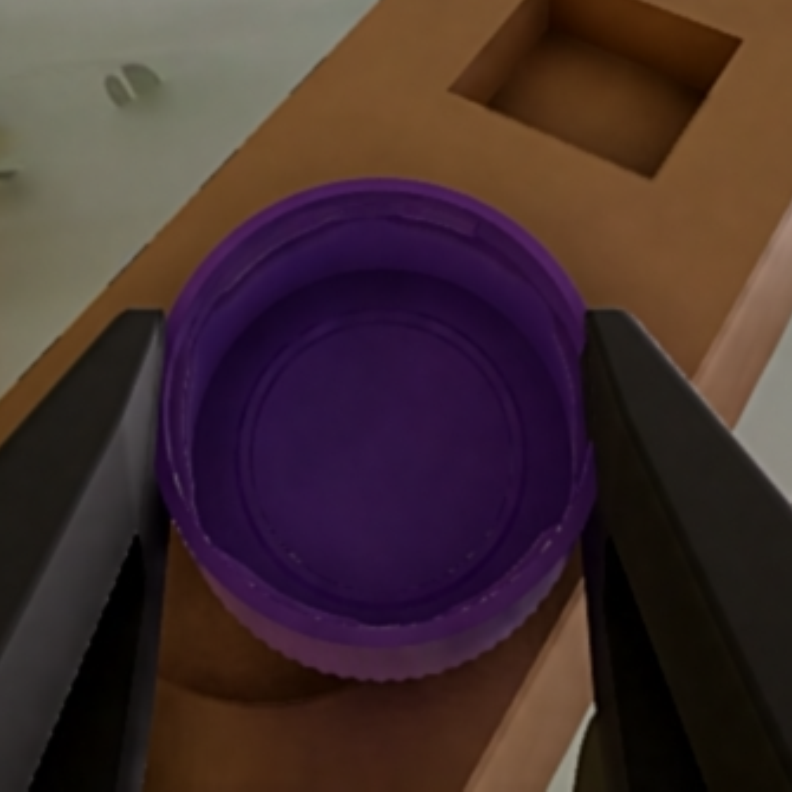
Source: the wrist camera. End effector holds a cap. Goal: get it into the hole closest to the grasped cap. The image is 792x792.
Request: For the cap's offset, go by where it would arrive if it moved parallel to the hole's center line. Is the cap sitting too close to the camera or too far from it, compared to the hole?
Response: Too close
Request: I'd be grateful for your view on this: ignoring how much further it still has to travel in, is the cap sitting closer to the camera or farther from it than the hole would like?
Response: closer
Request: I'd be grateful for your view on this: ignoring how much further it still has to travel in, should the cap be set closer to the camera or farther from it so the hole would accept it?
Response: farther
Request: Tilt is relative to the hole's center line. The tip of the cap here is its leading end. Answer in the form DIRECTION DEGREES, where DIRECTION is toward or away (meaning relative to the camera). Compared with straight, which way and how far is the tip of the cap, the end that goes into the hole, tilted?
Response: away 18
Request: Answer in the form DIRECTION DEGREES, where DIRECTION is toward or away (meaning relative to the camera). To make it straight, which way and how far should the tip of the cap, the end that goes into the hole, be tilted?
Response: toward 18
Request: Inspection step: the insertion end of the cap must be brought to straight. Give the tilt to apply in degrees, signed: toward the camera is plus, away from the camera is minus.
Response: 18°
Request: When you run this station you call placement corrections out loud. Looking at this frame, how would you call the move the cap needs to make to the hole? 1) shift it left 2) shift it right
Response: 1
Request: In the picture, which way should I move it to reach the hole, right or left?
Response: left
